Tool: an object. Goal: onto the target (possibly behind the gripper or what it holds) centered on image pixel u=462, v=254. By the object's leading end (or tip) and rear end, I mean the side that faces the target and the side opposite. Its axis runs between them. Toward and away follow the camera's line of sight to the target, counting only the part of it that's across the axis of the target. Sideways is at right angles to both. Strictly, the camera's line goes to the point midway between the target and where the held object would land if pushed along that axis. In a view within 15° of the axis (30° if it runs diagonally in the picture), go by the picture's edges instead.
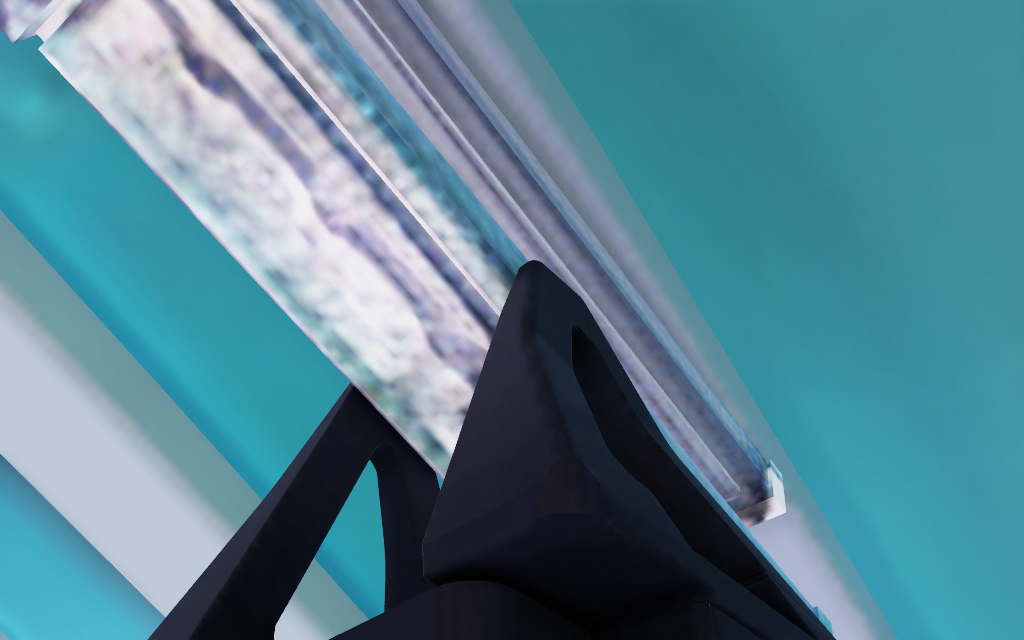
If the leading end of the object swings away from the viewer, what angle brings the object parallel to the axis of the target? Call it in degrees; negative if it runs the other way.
-1
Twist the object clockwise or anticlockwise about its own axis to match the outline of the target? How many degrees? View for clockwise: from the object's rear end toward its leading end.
1° clockwise
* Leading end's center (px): x=475, y=342
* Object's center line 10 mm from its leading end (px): x=464, y=371
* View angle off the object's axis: 33°
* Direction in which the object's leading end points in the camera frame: [0.17, -0.48, 0.86]
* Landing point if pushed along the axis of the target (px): x=502, y=271
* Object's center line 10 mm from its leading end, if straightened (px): x=464, y=372
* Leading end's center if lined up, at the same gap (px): x=429, y=323
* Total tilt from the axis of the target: 1°
